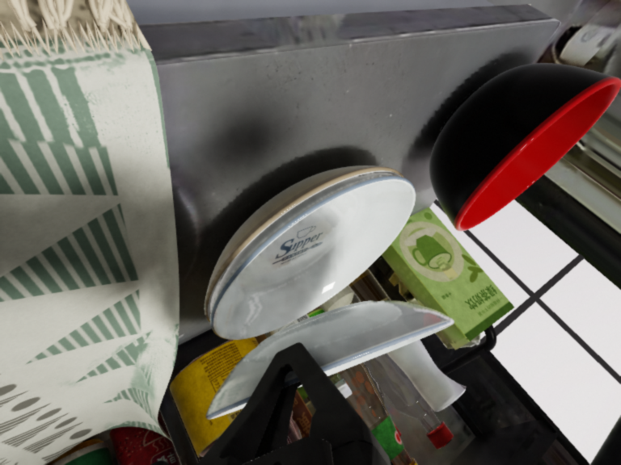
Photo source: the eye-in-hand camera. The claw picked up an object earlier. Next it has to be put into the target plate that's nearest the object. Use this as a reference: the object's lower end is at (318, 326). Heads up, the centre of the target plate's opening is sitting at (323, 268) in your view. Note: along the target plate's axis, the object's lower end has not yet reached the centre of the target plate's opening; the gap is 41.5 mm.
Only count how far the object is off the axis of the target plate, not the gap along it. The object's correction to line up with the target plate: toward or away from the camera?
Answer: Away
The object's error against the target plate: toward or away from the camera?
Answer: Toward
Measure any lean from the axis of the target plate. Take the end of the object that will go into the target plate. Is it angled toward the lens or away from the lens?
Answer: Toward the lens
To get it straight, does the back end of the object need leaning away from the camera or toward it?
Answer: Toward the camera
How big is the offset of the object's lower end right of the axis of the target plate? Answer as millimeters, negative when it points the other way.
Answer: -28.3
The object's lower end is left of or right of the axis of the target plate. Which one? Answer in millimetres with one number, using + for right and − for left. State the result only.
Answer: -28.3
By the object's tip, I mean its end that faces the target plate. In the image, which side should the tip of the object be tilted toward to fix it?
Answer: Left
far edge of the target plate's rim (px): (336, 293)
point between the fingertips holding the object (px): (292, 352)
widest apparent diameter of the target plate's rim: 238 px
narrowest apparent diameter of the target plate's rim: 80 px
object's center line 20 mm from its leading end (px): (328, 354)
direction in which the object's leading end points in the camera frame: [-0.33, -0.86, 0.39]
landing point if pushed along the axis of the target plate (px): (287, 280)
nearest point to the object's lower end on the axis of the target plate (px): (353, 309)
